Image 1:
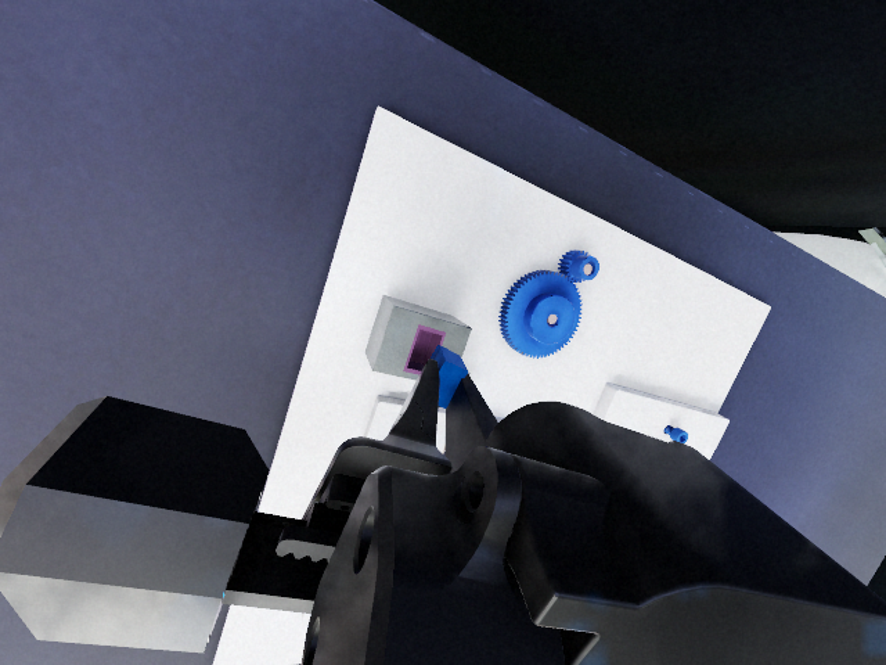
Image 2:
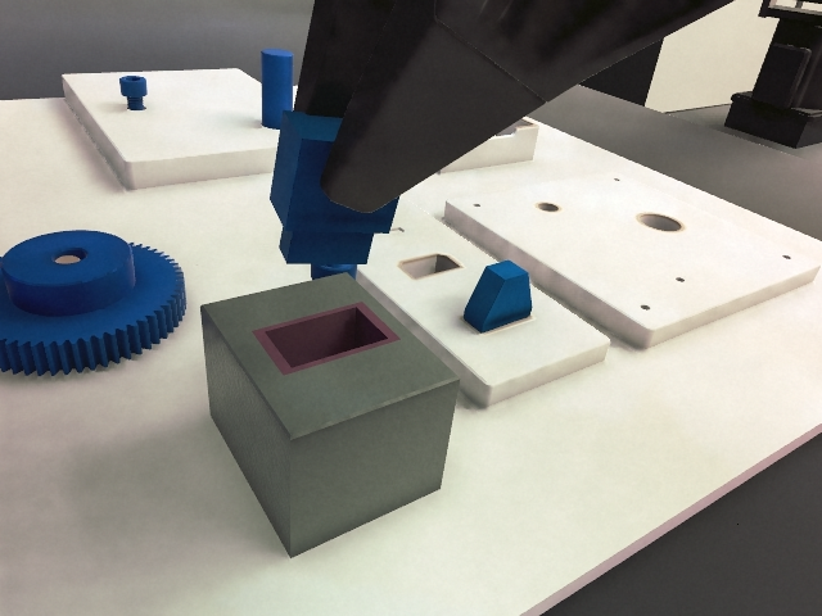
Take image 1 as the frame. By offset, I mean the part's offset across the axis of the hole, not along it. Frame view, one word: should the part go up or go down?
down
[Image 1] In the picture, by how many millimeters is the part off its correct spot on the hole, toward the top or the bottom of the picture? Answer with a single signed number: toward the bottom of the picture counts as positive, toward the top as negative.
-2 mm
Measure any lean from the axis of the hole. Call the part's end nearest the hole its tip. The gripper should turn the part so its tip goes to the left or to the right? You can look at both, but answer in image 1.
So the tip goes to the left.
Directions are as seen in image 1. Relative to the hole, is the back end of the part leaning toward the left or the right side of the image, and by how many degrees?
Toward the left side, 9 degrees
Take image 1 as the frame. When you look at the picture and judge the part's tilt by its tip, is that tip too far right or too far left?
The tip is too far right.
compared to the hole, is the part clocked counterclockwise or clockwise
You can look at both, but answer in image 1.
clockwise
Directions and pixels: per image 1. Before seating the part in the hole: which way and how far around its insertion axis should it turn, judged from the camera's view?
counterclockwise 8°
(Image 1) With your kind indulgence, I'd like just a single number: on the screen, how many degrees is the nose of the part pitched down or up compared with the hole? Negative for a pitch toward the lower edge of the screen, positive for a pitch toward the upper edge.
+4°
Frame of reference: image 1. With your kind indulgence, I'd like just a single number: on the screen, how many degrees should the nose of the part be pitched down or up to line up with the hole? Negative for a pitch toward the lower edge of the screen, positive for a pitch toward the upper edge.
-4°
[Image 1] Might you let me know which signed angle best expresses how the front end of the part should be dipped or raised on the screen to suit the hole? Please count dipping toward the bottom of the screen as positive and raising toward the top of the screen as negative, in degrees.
+4°
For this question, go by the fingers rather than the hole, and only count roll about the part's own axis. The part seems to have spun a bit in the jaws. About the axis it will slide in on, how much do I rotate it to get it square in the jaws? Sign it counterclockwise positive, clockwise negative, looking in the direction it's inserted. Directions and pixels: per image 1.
6°
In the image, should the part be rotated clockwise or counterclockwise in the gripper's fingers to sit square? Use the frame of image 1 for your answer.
counterclockwise
